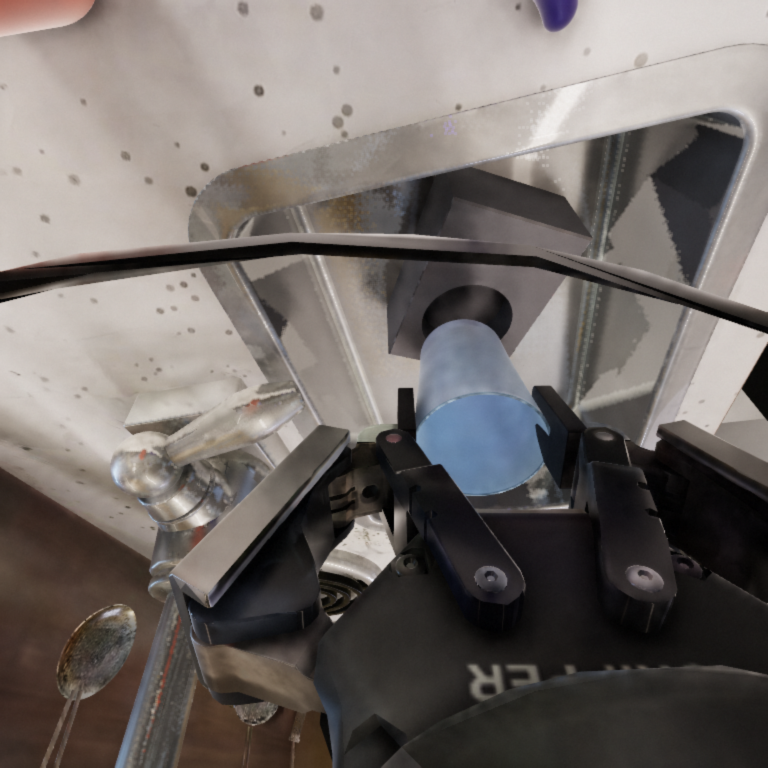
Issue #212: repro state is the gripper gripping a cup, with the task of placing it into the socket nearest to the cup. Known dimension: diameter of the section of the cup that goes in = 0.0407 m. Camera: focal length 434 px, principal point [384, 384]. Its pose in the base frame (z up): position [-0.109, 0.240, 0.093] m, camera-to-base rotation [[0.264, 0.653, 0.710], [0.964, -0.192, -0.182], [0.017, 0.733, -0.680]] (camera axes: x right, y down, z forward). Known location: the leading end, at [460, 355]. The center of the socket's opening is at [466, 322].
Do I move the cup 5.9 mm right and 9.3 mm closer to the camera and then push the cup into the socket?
Not yet. Swing the cup's tail end 14° farther from the camera, pivoting on its leading end. Then make that move, and guide it straight in.
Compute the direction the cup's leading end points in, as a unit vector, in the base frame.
[0.24, 0.00, -0.97]
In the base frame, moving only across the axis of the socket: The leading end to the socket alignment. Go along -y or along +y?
+y
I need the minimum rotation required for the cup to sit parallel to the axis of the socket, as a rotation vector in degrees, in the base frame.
[0, 14, 0]
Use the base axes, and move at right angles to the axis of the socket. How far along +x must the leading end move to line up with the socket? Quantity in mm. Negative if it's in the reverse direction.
-9.5
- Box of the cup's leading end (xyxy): [420, 318, 502, 388]
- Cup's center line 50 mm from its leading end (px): [474, 419]
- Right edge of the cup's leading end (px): [501, 345]
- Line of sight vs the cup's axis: 31°
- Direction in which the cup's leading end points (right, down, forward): [0.04, -0.55, 0.83]
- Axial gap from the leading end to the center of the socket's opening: 11.2 mm
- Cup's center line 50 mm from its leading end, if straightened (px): [478, 440]
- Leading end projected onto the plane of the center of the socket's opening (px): [457, 339]
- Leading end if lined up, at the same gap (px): [470, 338]
